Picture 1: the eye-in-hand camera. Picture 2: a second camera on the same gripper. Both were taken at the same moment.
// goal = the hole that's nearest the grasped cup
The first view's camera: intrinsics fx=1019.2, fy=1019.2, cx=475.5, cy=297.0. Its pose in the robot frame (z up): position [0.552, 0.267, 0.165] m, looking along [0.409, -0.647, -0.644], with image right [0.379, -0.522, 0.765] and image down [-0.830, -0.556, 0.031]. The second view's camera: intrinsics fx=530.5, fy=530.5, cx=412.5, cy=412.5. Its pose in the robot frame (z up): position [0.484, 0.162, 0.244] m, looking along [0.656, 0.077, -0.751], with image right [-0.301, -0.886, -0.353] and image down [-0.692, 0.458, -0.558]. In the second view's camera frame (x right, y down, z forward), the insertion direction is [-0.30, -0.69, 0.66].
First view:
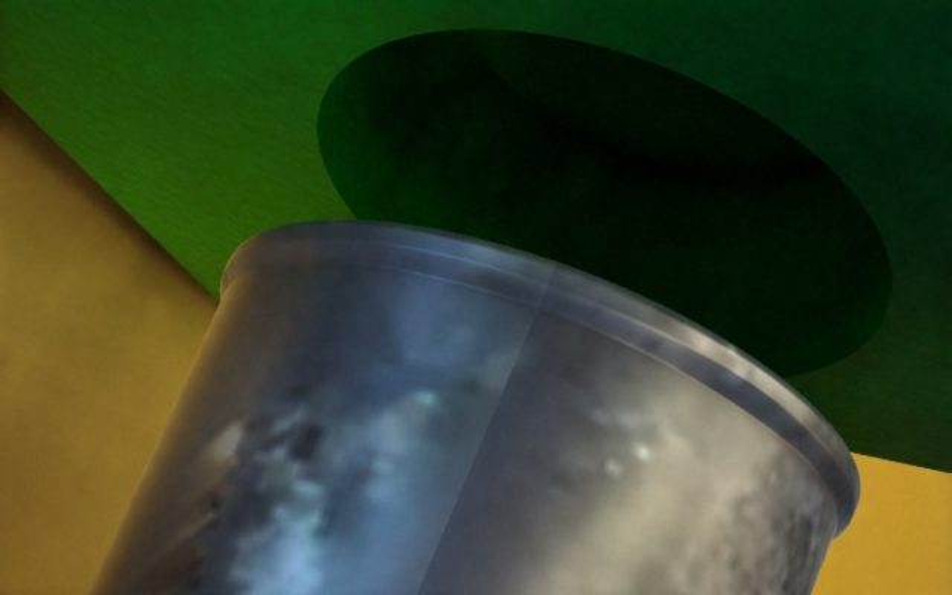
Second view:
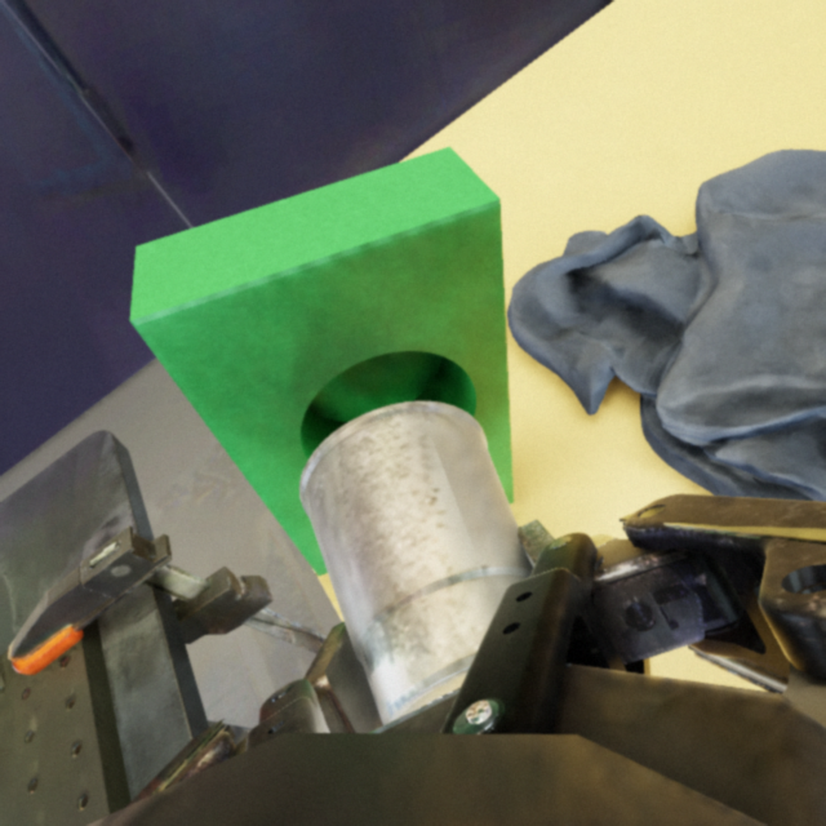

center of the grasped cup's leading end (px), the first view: [523, 399]
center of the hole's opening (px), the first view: [581, 237]
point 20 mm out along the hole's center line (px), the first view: [520, 383]
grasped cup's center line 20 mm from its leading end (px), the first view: [451, 583]
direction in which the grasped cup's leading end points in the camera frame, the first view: [0.36, -0.84, 0.41]
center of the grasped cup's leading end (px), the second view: [396, 473]
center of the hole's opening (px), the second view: [392, 425]
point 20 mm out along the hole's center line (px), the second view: [408, 466]
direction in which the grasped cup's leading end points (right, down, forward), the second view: [-0.31, -0.68, 0.66]
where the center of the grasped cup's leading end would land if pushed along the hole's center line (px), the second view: [378, 423]
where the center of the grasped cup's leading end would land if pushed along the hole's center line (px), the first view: [598, 217]
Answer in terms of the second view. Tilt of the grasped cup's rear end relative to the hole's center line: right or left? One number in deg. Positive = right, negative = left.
+1
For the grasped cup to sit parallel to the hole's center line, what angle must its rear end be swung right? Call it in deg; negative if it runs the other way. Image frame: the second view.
-1
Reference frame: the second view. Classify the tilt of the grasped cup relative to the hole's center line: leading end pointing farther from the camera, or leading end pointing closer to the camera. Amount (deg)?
farther, 1°
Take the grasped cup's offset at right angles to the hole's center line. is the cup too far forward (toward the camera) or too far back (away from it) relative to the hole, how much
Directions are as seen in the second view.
too far forward, 4 mm
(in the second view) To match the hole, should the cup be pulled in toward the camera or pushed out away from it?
Pushed out
